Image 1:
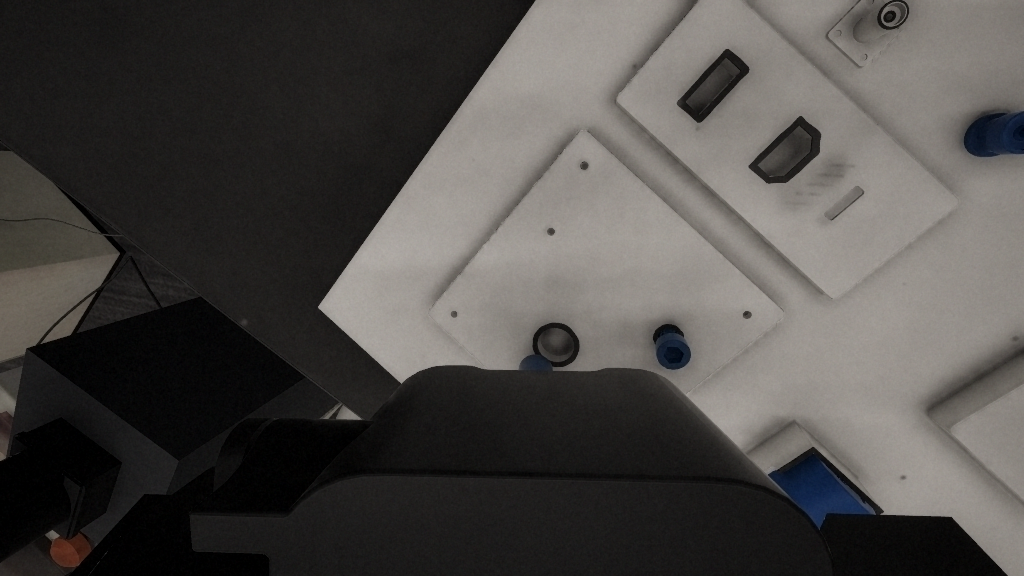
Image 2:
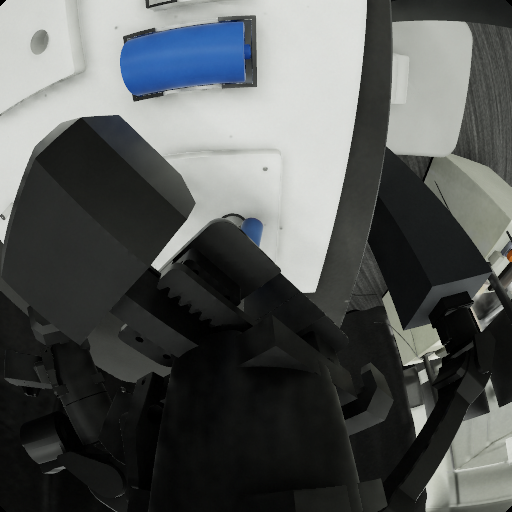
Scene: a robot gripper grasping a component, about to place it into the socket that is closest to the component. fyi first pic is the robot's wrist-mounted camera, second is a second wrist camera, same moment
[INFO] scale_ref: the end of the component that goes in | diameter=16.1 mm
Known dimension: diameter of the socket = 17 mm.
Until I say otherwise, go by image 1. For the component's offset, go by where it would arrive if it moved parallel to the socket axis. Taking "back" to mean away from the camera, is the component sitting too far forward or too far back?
too far back
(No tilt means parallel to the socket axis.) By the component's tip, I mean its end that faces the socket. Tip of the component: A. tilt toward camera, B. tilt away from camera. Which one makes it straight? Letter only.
A
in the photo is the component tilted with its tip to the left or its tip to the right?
left
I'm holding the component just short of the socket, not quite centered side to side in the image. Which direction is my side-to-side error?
Leftward.
